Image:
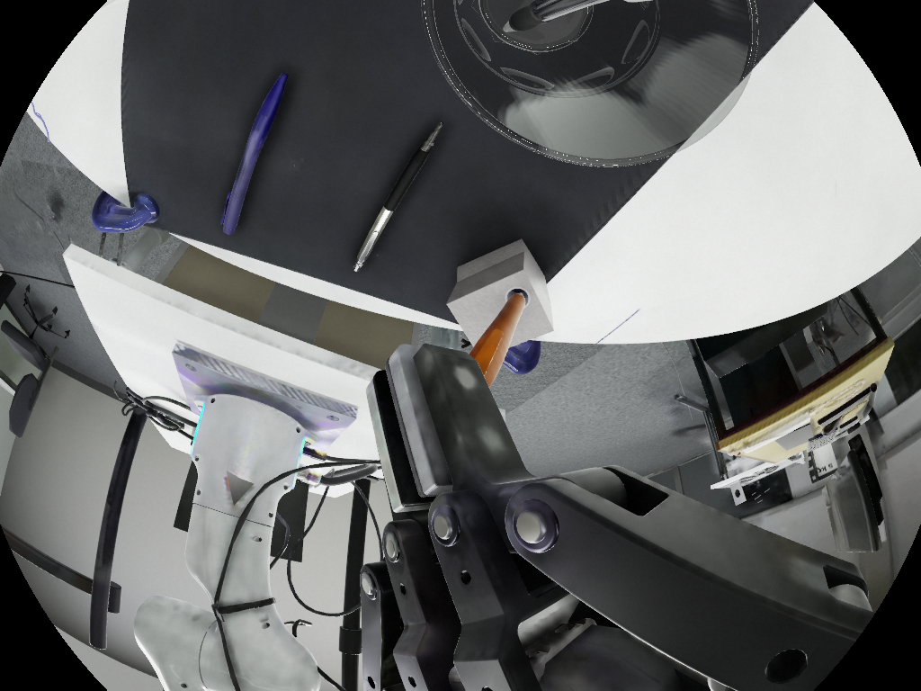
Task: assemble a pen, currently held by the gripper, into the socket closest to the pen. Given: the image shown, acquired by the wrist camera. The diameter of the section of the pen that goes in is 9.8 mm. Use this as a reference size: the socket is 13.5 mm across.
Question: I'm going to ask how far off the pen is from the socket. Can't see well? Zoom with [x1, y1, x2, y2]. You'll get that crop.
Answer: [470, 250, 570, 350]
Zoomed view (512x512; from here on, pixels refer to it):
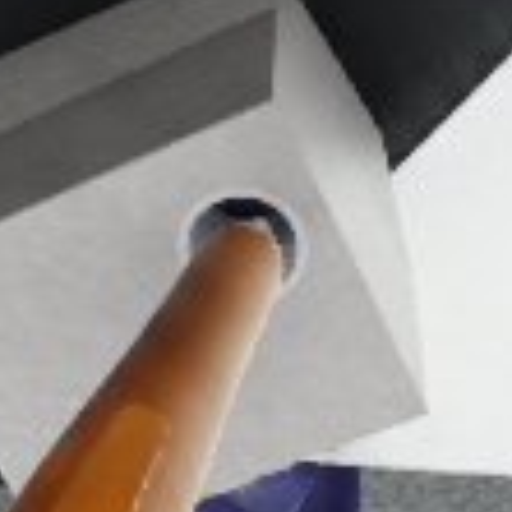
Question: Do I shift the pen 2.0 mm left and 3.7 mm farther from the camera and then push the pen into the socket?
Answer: Not yet. Swing the pen's rear end 6.8° right and 9.8° farther from the camera, pivoting on its leading end. Then make that move, and slide it straight in.
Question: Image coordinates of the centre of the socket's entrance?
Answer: (242, 248)
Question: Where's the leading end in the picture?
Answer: (260, 228)
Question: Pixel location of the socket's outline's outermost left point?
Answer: (186, 244)
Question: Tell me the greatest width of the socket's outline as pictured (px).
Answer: 112
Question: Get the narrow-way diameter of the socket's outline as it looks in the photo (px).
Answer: 101
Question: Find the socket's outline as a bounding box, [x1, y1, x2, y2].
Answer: [186, 196, 298, 298]
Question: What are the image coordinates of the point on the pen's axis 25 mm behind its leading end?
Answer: (229, 285)
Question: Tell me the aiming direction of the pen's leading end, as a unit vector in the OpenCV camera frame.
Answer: [0.30, -0.38, 0.88]
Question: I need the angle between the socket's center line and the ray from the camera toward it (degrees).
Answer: 24.9
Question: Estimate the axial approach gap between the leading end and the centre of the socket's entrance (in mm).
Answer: 2.1
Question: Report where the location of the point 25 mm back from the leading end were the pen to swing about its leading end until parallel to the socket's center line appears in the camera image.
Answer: (254, 325)
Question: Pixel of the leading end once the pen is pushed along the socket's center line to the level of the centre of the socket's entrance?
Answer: (260, 221)
